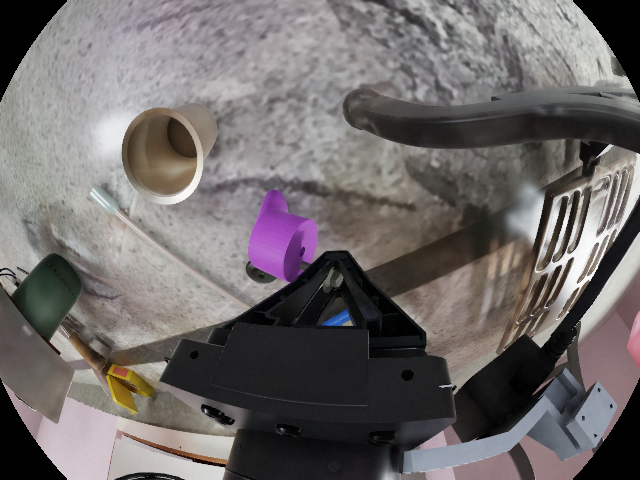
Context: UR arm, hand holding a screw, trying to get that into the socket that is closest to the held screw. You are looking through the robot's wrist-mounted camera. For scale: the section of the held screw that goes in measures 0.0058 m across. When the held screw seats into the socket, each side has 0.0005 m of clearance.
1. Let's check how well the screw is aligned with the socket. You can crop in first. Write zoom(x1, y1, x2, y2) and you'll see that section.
zoom(260, 200, 360, 300)
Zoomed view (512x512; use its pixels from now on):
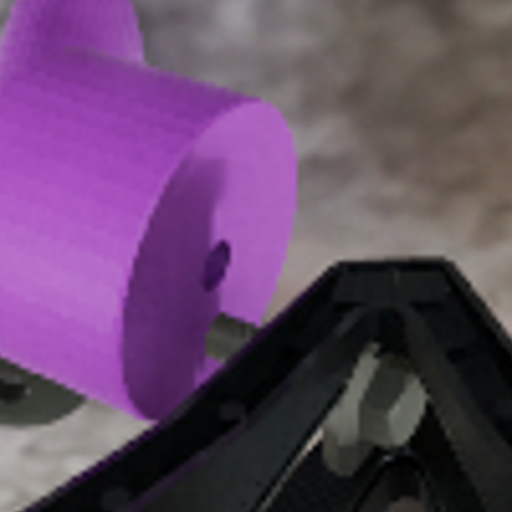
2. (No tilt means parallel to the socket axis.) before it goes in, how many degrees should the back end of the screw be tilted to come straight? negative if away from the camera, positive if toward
-5°
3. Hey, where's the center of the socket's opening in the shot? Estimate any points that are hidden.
[216, 265]
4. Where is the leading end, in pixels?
[212, 333]
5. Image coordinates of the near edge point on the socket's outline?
[206, 260]
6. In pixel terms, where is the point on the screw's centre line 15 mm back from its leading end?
[319, 374]
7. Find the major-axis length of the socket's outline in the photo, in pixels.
55
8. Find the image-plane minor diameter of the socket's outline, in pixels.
23
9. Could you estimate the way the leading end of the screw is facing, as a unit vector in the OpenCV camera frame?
[-0.85, -0.27, 0.45]
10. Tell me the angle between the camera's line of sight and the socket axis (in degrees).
65
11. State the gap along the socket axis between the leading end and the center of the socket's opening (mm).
2.8
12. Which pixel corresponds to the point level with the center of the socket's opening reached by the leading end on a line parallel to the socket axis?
[192, 325]
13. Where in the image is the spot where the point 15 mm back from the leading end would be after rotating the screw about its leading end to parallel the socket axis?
[323, 376]
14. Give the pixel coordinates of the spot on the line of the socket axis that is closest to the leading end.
[236, 272]
